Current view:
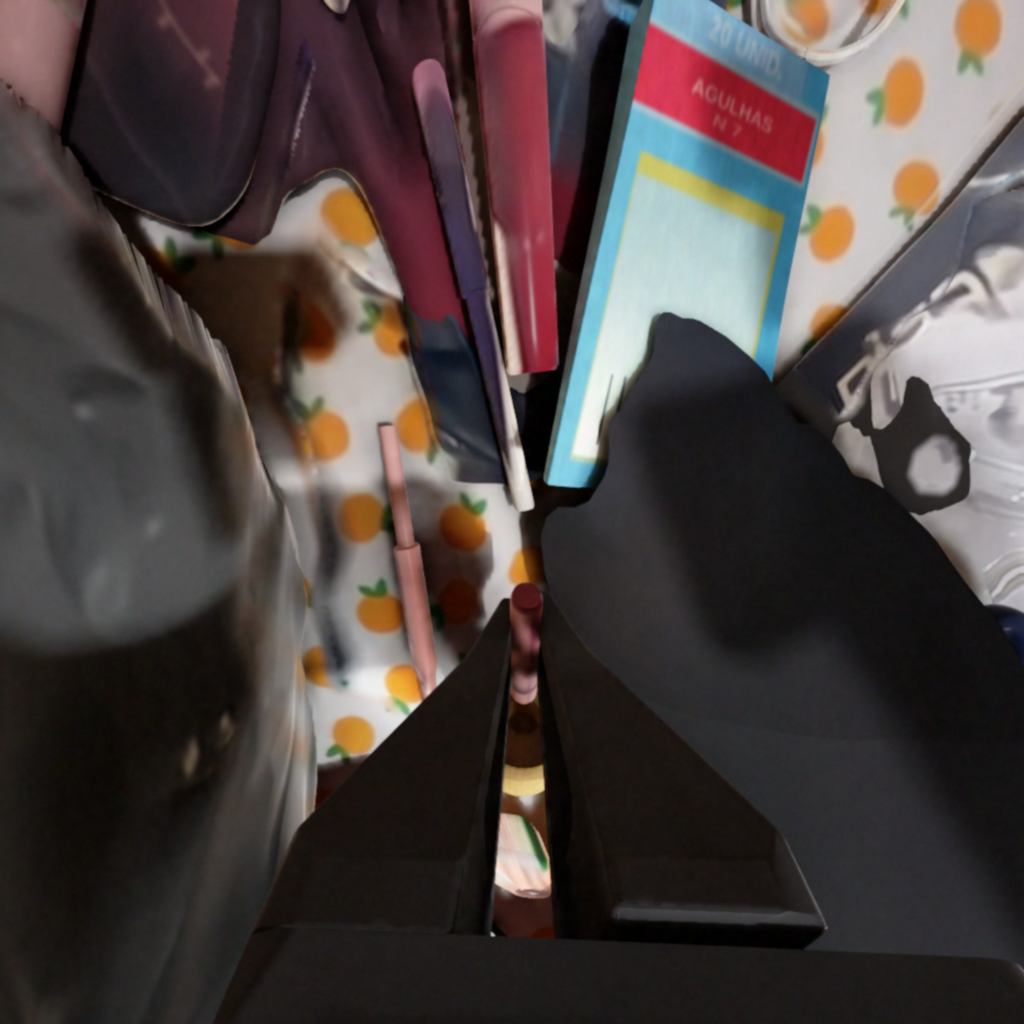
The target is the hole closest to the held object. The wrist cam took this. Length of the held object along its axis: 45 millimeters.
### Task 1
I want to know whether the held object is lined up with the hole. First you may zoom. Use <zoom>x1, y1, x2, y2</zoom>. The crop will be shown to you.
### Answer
<zoom>420, 590, 600, 770</zoom>
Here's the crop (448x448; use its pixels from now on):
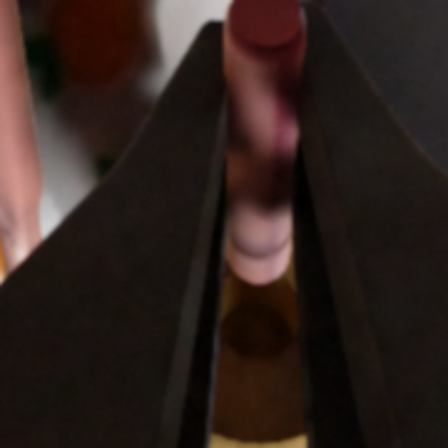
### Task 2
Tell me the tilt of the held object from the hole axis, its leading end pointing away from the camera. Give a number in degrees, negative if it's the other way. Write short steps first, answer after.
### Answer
Leading end at (257,247)
30 mm back along its center line: (263,106)
If it were straight, that would be at (266,100)
The difference has a component of 6.2 px nearer to the camera
At about 7.94 px/mm, that's 6.2 / 7.94 = 0.8 mm
Its rear end leans asin(0.8 / 30) = 2° that way, so its leading end points further from the camera
=> 2
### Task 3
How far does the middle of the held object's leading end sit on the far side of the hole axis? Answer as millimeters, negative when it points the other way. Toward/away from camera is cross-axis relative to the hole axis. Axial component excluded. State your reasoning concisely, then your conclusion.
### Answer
Leading end at (257,247), hole at (257,310)
Gap along the axis ≈ 6.5 mm
Pushed straight in, it lands at (255,273)
Its miss has a component of 36.6 px further from the camera
Scale that way ≈ 7.88 px/mm
Offset = 36.6 / 7.88 = 4.6 mm
=> 4.6
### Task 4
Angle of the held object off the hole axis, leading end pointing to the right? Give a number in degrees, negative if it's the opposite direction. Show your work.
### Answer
Leading end at (257,247)
30 mm back along its center line: (263,106)
If it were straight, that would be at (266,100)
The difference has a component of 2.4 px to the left
At about 9.39 px/mm, that's 2.4 / 9.39 = 0.3 mm
Its rear end leans asin(0.3 / 30) = 1° that way, so its leading end points to the right
=> 1
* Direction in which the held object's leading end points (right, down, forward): [0.00, 0.79, 0.61]
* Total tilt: 2°
